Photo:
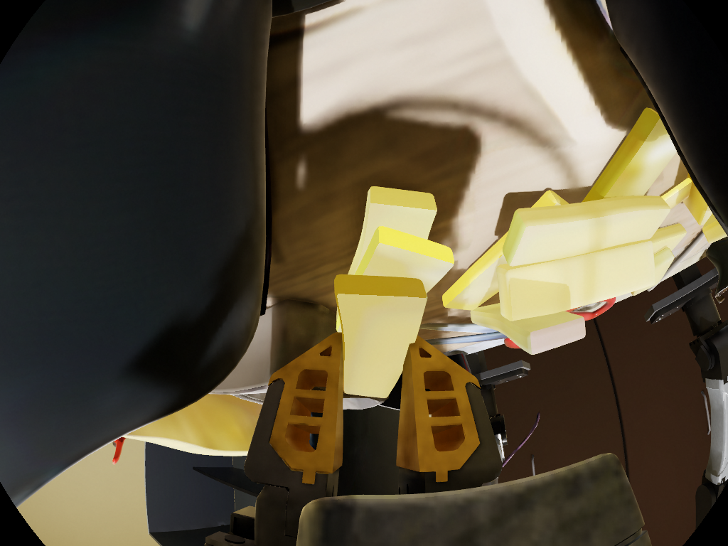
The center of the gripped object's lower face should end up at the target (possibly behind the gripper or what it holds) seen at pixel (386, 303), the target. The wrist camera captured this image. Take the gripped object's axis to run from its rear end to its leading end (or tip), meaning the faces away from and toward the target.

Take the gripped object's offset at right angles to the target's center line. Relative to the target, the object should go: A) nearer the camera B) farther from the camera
A

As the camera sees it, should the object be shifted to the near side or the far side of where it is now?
the near side

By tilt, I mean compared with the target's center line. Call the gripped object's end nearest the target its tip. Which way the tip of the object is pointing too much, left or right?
It points too much to the right.

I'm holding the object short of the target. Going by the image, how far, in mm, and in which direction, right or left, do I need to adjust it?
7.8 mm, right

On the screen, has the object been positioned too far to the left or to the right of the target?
It has been positioned too far to the left.

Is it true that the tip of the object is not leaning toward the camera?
Yes
